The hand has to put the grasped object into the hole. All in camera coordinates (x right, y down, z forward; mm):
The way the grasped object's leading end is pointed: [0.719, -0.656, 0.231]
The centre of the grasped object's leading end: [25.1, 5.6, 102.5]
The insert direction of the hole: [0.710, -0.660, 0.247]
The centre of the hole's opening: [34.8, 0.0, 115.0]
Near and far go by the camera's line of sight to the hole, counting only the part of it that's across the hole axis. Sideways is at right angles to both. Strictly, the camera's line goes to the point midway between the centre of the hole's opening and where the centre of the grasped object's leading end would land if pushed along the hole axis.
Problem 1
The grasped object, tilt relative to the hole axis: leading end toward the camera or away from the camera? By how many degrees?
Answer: 1 degree toward
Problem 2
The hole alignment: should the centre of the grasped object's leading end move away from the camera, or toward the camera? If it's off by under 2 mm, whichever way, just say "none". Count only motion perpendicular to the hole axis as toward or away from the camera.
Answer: away
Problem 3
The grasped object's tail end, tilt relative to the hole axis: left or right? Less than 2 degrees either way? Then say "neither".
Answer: neither
